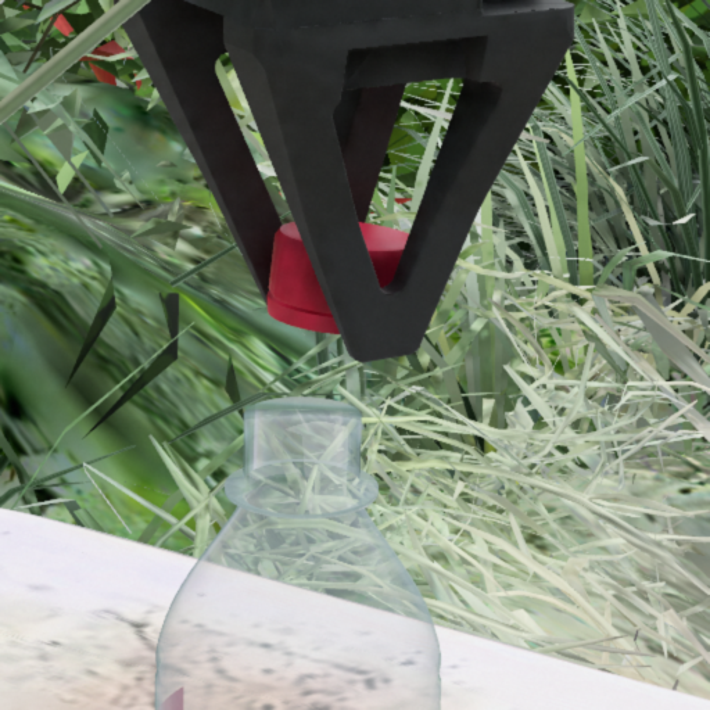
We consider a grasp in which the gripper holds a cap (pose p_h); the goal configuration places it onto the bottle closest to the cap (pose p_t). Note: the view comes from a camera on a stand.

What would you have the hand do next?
Swing the cap's tail end 4° left and 3° towards the camera, pivoting on its lower end. Shift the cap 7.9 mm left and 5.2 mm towards the camera. Then push it straight on.
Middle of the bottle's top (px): [302, 415]
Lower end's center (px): [341, 316]
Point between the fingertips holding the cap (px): [343, 337]
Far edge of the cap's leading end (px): [341, 299]
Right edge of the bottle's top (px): [362, 416]
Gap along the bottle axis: 20.4 mm
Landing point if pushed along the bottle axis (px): [339, 408]
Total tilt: 5°
